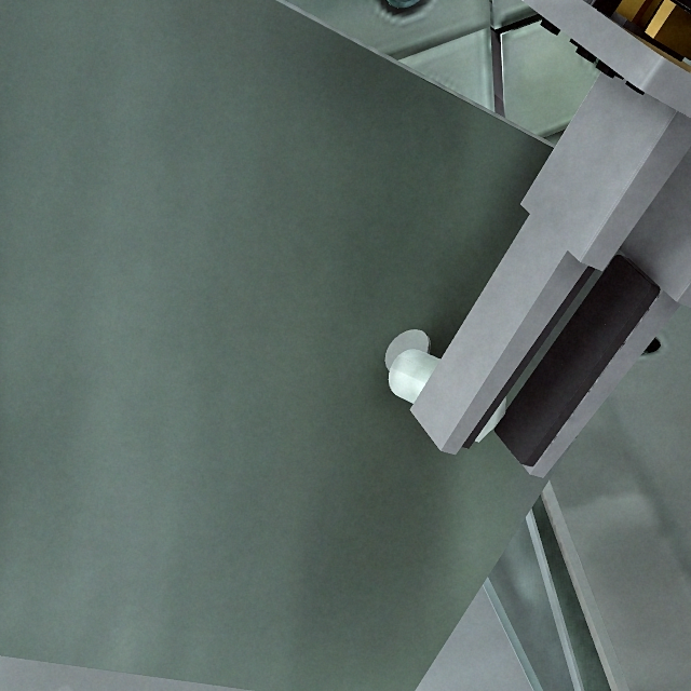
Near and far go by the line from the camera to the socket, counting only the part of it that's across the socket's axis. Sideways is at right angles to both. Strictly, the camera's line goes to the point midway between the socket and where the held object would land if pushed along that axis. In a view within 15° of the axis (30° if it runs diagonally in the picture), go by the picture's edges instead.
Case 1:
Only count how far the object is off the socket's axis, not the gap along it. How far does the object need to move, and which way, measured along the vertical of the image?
3.2 mm toward the top
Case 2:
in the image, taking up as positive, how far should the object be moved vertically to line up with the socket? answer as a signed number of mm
+3.2 mm
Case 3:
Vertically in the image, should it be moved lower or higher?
Higher
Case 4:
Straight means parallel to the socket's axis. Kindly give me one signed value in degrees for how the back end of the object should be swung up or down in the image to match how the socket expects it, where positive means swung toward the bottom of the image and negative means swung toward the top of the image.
+13°
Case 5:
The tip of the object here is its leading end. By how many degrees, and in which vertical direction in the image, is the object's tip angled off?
13° down
